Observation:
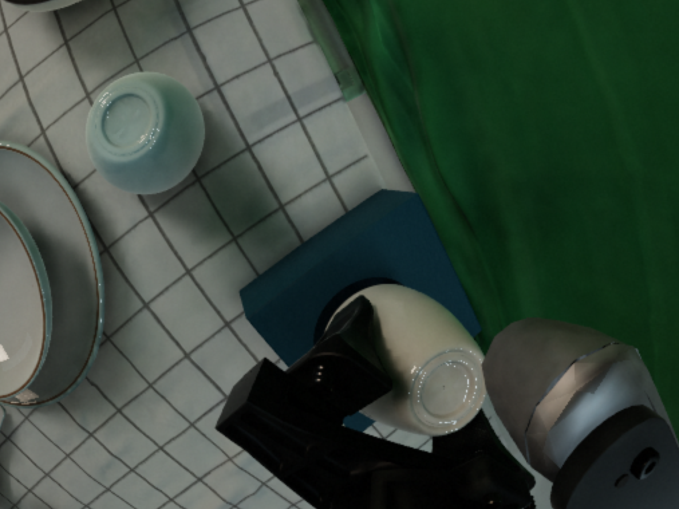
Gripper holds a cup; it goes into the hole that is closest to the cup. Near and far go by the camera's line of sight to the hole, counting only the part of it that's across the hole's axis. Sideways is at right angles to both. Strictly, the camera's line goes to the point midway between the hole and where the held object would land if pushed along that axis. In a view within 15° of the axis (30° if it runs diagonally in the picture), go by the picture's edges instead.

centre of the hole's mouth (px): (370, 334)
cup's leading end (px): (383, 346)
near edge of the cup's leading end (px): (337, 304)
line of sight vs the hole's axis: 34°
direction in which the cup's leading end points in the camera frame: [-0.44, -0.09, 0.89]
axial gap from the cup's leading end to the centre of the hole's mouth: 24.0 mm
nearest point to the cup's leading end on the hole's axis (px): (387, 349)
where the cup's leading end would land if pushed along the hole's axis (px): (367, 331)
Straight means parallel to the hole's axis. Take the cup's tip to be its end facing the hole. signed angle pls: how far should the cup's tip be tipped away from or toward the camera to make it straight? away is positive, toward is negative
-11°
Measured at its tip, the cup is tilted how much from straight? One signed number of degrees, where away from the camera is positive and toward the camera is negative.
+11°
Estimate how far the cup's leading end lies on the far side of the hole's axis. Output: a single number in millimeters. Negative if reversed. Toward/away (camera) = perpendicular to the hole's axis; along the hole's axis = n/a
-3.2
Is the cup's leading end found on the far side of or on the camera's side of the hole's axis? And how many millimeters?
camera's side, 3.2 mm
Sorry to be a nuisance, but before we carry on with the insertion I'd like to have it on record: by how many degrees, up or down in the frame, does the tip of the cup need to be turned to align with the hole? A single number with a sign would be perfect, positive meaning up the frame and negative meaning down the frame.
+4°
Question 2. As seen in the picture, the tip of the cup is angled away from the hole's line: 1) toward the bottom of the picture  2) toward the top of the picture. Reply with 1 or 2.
1
